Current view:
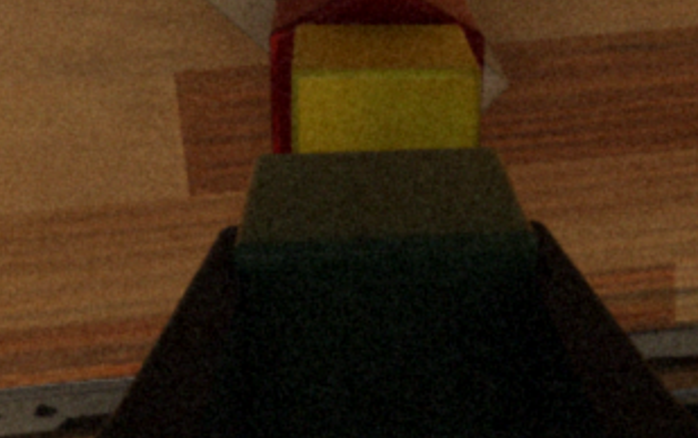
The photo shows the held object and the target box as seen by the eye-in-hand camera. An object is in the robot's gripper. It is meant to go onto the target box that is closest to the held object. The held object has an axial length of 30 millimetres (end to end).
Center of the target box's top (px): [387, 163]
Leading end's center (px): [379, 261]
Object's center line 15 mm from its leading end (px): [384, 314]
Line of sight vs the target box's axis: 21°
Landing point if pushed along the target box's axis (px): [368, 152]
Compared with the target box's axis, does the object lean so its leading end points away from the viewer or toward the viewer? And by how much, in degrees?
3° away
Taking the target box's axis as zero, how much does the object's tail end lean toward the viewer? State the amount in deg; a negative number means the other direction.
3
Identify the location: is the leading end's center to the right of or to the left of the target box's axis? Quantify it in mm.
2.8 mm left
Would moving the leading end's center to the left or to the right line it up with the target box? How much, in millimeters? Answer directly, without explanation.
2.8 mm right
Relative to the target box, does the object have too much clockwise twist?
No.
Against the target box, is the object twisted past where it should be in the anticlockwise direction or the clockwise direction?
anticlockwise
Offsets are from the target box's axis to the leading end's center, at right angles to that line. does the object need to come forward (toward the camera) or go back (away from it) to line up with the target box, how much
back, 2.1 mm
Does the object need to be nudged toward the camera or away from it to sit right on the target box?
Away from it
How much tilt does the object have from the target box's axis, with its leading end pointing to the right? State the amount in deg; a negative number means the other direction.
0
